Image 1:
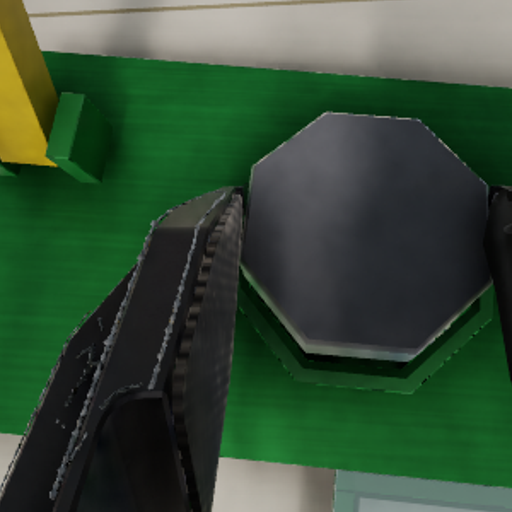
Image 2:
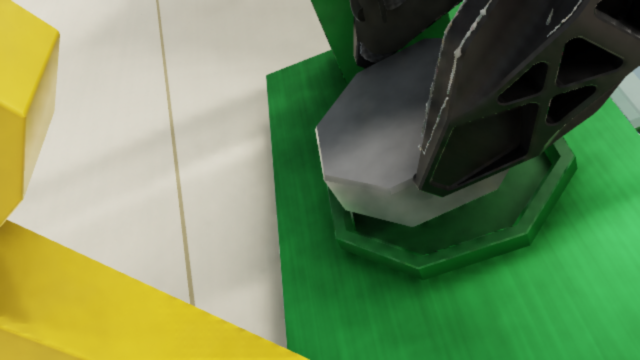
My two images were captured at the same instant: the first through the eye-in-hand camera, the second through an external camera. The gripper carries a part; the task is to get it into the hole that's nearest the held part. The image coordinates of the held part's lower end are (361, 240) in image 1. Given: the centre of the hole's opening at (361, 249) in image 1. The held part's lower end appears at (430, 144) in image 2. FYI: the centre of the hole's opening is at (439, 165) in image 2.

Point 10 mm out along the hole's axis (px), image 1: (365, 241)
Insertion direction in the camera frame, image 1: [0.01, 0.32, 0.95]
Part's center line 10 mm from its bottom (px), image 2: (412, 112)
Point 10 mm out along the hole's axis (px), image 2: (428, 133)
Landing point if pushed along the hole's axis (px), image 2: (438, 167)
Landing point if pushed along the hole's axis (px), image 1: (359, 246)
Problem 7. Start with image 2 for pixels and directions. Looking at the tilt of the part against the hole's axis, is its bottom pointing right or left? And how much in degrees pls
Right, 7°
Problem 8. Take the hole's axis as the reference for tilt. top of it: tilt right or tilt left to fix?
right
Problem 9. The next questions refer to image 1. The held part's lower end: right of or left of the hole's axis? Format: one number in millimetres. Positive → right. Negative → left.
-0.5
